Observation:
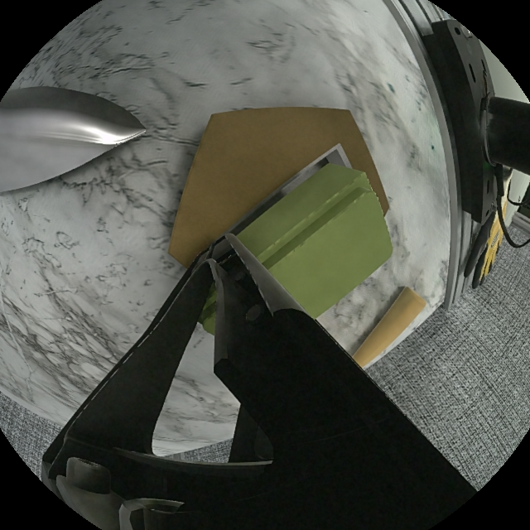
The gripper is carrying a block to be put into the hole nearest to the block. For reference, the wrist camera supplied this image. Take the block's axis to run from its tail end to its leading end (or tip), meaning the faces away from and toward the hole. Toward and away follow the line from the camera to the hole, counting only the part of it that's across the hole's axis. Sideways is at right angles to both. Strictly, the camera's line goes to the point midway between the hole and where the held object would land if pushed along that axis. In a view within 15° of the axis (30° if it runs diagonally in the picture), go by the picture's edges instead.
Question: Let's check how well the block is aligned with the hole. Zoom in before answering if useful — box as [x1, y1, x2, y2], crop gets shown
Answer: [140, 90, 460, 410]
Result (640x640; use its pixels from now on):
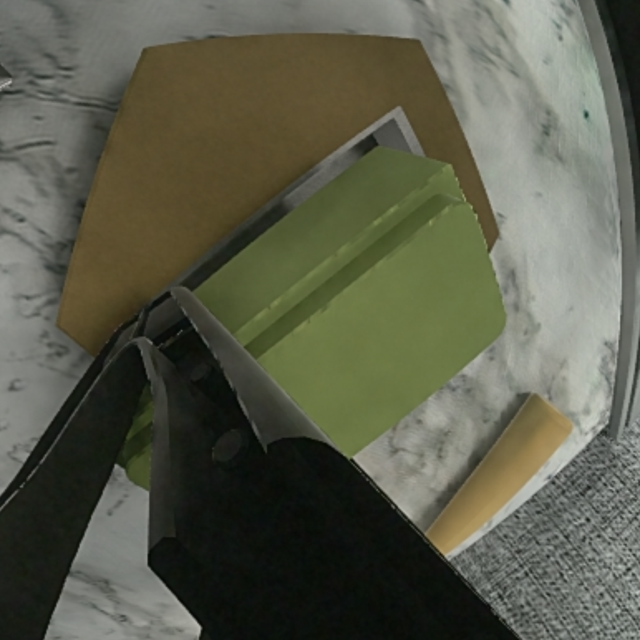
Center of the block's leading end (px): [284, 320]
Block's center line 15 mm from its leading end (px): [316, 365]
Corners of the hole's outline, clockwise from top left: [146, 311], [393, 116], [449, 235], [243, 401]
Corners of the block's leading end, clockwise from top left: [95, 376], [378, 144], [442, 274], [207, 459]
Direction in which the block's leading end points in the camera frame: [-0.27, -0.51, 0.81]
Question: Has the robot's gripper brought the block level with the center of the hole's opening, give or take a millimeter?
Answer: No
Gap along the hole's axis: 14.0 mm
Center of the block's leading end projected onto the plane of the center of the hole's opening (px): [262, 289]
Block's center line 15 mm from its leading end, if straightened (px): [316, 364]
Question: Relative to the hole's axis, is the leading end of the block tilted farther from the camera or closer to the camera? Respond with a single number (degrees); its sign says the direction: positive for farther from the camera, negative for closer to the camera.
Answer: -1
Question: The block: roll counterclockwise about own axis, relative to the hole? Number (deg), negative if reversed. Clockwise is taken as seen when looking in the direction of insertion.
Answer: 0
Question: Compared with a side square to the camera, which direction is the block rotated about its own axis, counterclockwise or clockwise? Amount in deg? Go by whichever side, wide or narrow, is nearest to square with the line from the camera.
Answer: 3° counterclockwise
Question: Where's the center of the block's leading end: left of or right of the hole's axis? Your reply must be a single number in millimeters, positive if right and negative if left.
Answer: -11.7
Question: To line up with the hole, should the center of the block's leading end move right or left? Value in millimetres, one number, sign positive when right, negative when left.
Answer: 11.7
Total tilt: 1°
